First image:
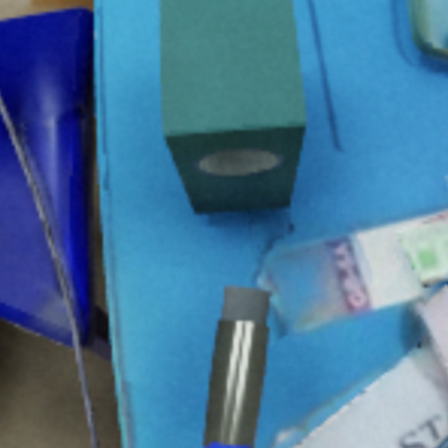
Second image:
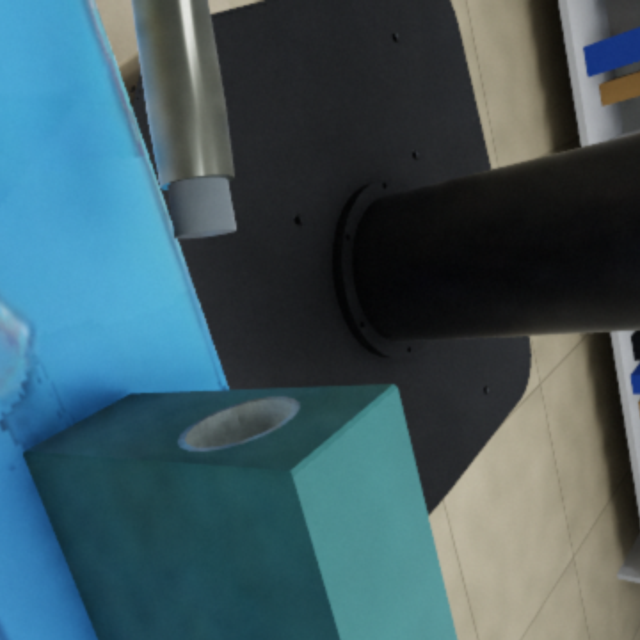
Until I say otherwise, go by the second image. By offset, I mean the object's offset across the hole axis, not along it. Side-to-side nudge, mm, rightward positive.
-3 mm
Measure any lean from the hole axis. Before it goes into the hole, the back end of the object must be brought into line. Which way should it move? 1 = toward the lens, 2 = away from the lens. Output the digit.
1
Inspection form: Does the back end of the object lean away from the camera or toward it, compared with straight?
The back end leans 8° away from the camera.
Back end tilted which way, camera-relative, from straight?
Away from the camera.
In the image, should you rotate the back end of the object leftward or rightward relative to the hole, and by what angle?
Leftward, 8°
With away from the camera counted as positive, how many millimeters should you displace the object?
3 mm
